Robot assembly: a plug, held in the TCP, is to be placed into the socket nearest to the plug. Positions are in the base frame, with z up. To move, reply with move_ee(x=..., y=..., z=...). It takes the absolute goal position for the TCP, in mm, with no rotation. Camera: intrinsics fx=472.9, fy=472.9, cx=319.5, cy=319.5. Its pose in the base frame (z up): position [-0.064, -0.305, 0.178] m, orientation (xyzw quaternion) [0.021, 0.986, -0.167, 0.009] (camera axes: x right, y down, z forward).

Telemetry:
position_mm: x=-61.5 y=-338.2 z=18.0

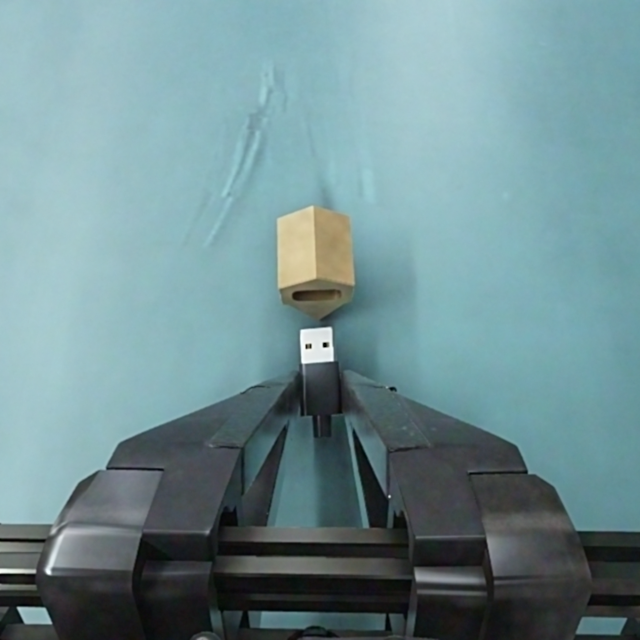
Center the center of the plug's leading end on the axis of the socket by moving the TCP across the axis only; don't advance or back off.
move_ee(x=-61.9, y=-338.2, z=26.0)
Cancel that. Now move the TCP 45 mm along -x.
move_ee(x=-106.5, y=-338.2, z=18.0)
